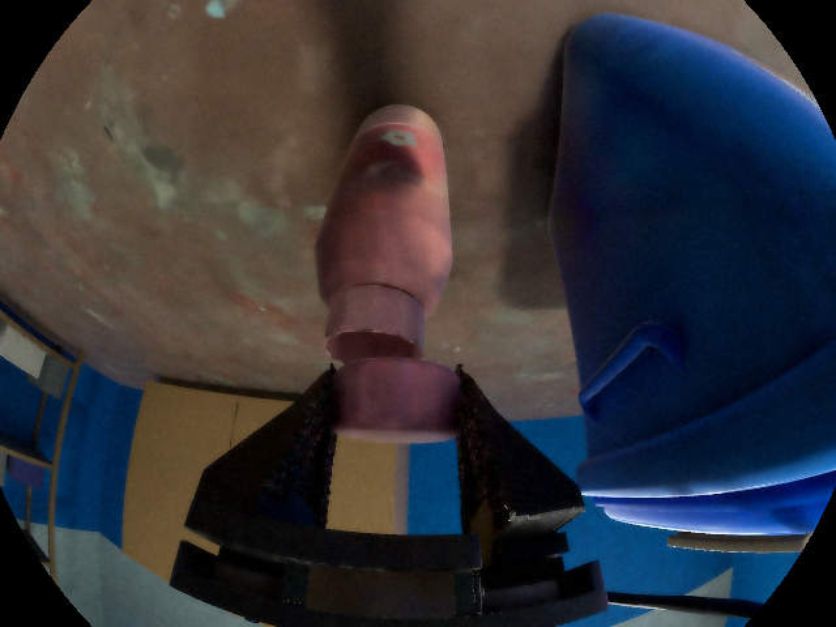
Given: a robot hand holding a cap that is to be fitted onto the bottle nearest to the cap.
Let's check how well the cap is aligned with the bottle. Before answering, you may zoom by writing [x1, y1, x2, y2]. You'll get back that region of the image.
[290, 280, 550, 540]
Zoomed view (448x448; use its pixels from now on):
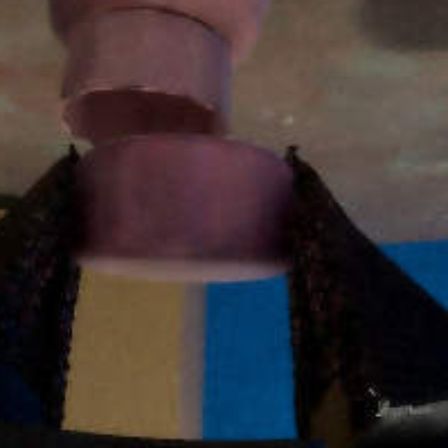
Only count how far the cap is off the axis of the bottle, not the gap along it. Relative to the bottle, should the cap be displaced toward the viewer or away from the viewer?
Away from the viewer
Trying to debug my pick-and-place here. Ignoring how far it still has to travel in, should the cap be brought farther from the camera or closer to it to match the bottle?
Farther
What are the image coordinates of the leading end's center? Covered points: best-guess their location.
[185, 169]
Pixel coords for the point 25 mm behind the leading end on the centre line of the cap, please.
[181, 269]
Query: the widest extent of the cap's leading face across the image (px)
212 px
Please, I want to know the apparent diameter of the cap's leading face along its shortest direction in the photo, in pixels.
64 px
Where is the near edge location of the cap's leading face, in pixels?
[193, 131]
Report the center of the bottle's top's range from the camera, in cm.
14.6 cm
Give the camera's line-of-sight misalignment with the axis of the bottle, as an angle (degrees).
66.8°
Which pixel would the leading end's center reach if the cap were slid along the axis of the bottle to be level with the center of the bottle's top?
[188, 117]
